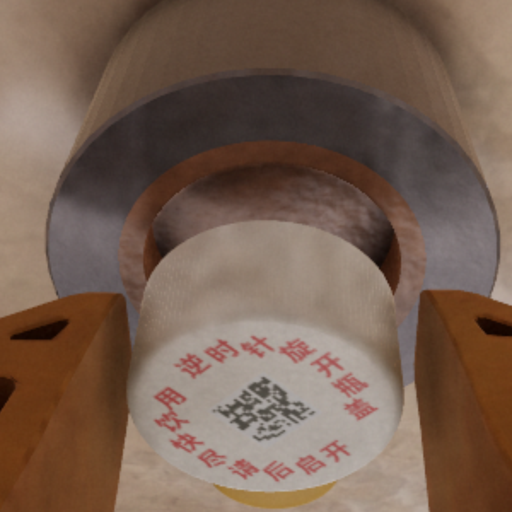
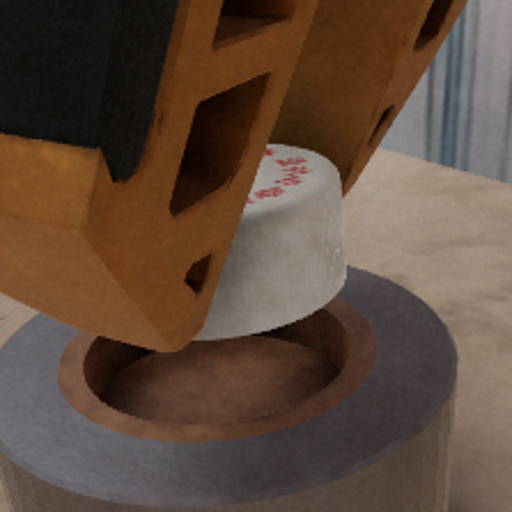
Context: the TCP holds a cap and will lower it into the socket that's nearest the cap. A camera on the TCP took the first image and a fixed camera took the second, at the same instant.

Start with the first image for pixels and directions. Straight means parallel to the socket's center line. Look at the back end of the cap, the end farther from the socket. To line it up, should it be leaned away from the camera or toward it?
Toward it
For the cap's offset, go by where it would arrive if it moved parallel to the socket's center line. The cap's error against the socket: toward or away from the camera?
Toward
